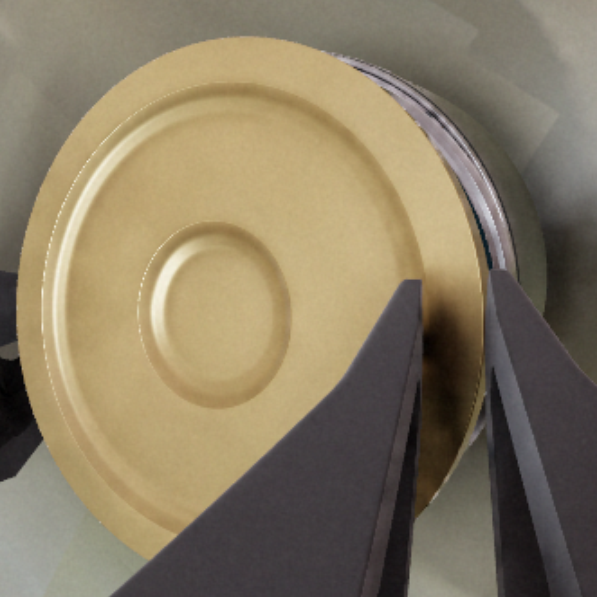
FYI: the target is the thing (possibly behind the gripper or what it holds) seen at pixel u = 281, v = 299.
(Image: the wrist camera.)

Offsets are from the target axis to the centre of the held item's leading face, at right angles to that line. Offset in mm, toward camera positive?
-1.3 mm
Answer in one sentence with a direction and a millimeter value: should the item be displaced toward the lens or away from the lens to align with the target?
It should be displaced 1.3 mm toward the lens.
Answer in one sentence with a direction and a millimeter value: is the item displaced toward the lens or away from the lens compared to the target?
It is displaced 1.3 mm away from the lens.
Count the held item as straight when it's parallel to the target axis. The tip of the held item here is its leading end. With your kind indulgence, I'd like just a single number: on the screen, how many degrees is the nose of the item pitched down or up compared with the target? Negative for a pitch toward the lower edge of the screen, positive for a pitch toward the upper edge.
-8°
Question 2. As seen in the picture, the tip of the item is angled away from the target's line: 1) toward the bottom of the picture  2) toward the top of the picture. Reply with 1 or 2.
1
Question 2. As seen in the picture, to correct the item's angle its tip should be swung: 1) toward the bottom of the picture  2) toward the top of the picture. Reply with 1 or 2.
2
